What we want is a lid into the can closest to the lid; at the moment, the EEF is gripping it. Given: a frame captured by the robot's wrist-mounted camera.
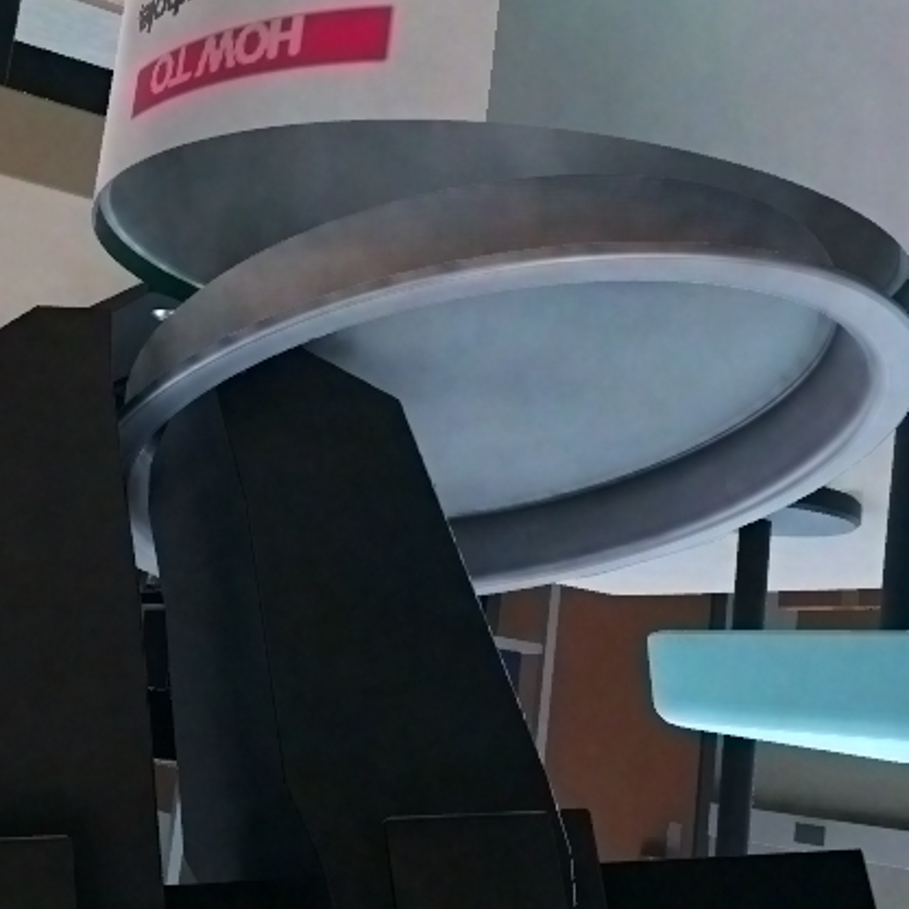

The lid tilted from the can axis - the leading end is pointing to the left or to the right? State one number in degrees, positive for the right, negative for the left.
-15
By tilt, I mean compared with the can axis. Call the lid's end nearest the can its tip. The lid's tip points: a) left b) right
a
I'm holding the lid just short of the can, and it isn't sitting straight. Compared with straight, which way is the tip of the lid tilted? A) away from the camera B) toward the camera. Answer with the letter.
A
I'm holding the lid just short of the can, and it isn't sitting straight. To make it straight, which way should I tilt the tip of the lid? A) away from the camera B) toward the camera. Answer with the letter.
B
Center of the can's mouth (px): x=486, y=255
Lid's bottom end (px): x=469, y=370
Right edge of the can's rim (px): x=886, y=291
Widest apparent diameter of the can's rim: 785 px
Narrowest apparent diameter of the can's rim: 250 px
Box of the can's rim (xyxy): [113, 100, 894, 355]
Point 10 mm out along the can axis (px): x=473, y=372
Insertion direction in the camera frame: [0.14, -0.97, 0.19]
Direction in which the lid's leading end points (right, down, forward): [-0.09, -0.90, 0.42]
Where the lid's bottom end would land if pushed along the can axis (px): x=482, y=255
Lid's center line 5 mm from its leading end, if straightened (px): x=463, y=430
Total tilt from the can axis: 19°
